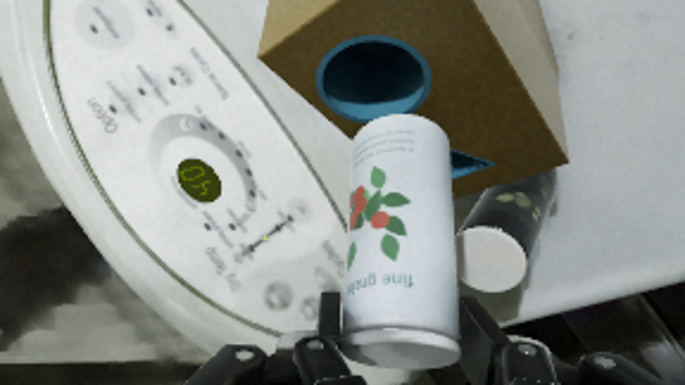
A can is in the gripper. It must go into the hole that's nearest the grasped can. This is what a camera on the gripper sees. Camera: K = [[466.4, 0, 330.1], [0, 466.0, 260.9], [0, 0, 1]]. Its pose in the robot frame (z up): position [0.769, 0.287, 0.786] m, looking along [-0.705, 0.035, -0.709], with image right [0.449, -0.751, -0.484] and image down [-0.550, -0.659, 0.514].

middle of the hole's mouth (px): (372,84)
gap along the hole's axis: 21.3 mm

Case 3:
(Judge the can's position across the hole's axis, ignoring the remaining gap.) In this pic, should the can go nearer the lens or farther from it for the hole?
Nearer

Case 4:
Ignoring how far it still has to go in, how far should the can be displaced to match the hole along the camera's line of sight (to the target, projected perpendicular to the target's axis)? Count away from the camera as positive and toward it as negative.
-13.6 mm
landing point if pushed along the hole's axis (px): (401,107)
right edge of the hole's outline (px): (424,84)
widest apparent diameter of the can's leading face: 95 px
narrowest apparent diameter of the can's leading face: 61 px
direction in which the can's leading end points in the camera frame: [0.08, -0.91, 0.41]
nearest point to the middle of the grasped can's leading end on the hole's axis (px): (370,123)
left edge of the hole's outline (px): (322,84)
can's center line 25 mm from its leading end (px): (399,195)

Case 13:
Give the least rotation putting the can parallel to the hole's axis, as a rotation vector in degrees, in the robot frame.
[0, 0, 0]

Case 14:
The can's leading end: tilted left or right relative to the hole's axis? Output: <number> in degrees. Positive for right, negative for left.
0

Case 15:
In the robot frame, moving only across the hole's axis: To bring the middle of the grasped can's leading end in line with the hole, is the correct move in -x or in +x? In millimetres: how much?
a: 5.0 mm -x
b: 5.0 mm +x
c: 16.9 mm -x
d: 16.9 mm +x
b
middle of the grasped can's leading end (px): (400,146)
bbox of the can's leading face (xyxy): [353, 112, 448, 173]

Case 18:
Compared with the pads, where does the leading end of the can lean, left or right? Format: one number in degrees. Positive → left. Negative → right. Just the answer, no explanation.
-3

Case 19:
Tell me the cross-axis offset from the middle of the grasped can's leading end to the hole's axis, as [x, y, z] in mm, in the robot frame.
[5.0, 14.0, 11.1]
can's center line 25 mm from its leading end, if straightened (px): (398,195)

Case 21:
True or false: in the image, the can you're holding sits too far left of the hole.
False

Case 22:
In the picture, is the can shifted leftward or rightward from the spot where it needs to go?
It's shifted rightward.

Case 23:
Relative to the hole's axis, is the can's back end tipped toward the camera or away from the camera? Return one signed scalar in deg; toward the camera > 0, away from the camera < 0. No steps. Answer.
0
